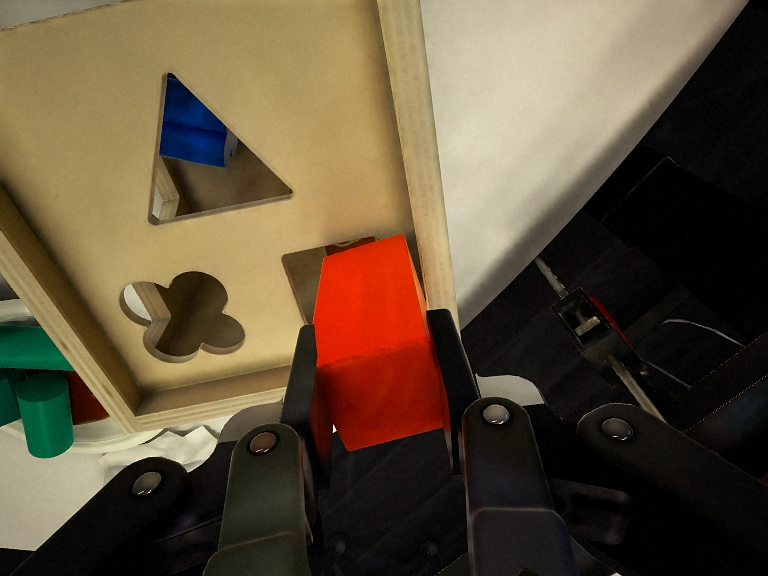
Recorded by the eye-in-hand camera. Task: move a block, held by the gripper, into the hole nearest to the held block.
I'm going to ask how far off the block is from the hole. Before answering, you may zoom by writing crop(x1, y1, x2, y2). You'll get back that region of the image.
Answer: crop(140, 140, 540, 540)
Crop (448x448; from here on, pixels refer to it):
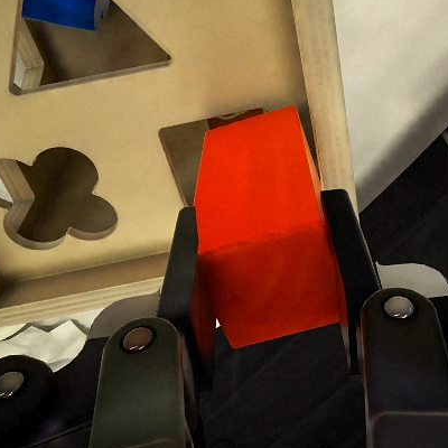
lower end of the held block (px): [264, 156]
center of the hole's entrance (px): [224, 164]
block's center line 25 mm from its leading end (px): [267, 200]
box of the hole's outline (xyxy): [156, 106, 285, 215]
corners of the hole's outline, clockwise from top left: [156, 129], [265, 106], [285, 195], [187, 215]
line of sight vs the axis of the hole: 33°
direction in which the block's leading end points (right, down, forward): [-0.05, -0.49, 0.87]
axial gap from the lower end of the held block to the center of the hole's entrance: 6 mm
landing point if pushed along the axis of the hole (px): [262, 146]

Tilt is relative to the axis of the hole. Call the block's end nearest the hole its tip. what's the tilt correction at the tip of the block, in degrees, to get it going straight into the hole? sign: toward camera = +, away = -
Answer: +4°

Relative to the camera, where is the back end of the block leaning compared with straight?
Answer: Toward the camera

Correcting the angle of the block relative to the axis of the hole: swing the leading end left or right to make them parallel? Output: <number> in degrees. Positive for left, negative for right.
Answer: 1

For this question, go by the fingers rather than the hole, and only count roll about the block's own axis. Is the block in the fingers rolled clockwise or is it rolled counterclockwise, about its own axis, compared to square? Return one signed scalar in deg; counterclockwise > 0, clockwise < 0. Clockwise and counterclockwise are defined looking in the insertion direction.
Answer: 11

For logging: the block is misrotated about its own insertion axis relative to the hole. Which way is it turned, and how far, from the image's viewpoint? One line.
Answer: counterclockwise 7 degrees

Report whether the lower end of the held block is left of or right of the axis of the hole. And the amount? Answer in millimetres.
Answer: 13 mm right

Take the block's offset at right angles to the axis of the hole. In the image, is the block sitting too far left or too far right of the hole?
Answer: Right

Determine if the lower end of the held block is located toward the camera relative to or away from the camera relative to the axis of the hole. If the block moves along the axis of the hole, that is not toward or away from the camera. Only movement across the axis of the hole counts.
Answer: toward

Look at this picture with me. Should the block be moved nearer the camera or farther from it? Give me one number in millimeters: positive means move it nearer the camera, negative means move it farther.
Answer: -6 mm
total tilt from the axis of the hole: 4°
